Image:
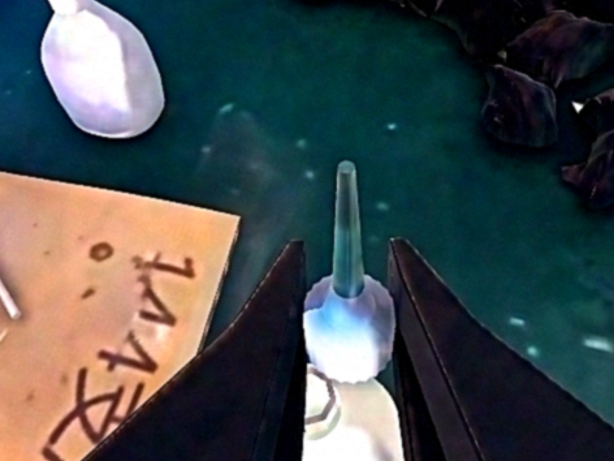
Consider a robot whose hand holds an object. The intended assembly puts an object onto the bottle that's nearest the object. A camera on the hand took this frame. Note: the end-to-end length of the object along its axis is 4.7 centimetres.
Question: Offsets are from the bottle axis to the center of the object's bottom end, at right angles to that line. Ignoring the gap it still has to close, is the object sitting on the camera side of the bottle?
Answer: Yes

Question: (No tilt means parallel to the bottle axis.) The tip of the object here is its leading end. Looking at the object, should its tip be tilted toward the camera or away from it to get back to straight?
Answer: away

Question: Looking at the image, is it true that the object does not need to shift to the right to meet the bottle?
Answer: Yes

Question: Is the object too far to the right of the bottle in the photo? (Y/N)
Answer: Y
